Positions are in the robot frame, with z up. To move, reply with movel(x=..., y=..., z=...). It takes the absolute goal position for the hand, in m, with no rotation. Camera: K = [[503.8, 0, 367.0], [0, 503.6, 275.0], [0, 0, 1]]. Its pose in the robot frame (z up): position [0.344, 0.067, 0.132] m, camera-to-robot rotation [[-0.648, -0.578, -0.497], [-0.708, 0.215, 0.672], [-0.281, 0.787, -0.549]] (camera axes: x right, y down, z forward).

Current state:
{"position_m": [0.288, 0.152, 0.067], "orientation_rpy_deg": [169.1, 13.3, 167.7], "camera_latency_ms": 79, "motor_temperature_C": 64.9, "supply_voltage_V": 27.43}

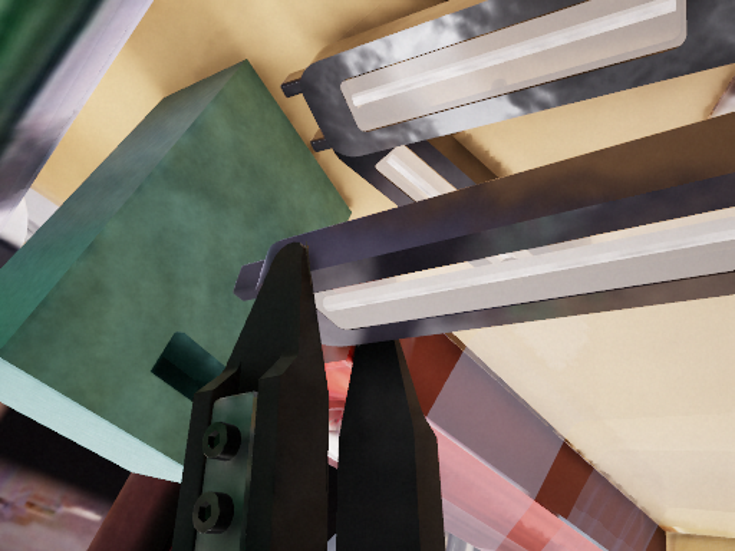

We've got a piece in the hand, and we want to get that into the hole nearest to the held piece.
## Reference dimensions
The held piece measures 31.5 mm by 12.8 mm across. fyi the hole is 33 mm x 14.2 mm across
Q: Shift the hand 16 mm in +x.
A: movel(x=0.304, y=0.152, z=0.067)
